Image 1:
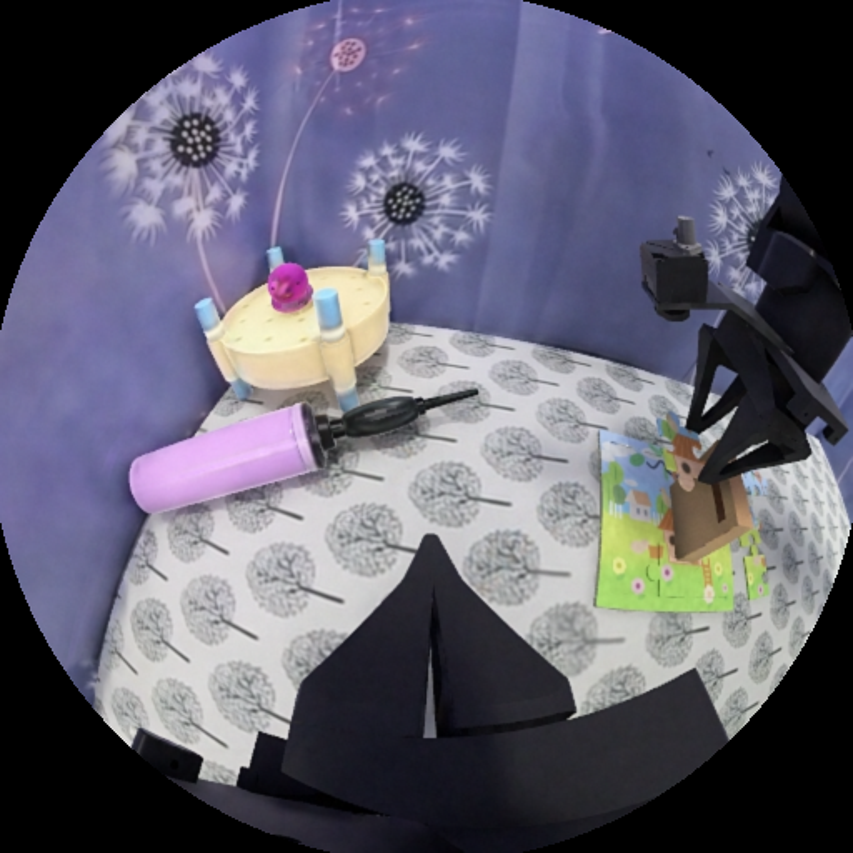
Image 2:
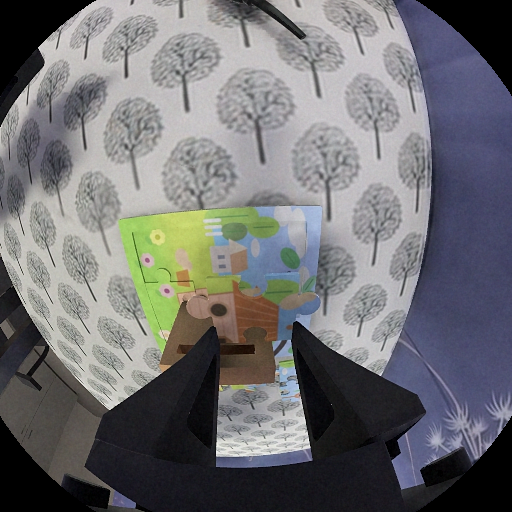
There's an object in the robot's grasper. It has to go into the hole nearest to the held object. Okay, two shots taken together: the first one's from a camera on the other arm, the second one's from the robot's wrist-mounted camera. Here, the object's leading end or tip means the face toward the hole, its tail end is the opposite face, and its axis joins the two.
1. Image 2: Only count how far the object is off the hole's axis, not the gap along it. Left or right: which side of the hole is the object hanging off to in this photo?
right
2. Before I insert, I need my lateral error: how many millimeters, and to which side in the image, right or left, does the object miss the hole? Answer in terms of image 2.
23.5 mm, right
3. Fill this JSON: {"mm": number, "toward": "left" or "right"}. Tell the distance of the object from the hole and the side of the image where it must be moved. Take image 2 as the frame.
{"mm": 23.5, "toward": "left"}
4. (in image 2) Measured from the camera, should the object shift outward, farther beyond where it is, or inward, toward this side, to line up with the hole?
Outward
